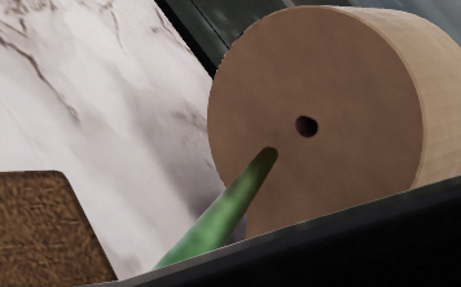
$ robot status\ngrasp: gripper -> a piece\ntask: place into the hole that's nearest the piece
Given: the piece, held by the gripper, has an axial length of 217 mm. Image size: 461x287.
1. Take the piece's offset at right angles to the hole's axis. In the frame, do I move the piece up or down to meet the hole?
up
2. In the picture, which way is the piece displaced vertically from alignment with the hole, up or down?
Down
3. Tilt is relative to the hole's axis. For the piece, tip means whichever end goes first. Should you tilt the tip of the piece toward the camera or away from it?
toward
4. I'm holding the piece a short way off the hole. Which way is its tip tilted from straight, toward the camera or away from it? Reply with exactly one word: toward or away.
away
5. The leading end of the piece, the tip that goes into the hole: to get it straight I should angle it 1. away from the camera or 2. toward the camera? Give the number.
2
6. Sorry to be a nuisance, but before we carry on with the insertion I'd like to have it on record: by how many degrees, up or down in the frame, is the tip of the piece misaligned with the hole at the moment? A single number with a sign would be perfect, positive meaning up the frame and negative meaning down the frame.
+15°
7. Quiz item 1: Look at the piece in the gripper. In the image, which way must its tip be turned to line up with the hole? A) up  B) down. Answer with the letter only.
B
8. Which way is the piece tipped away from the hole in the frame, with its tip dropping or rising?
rising
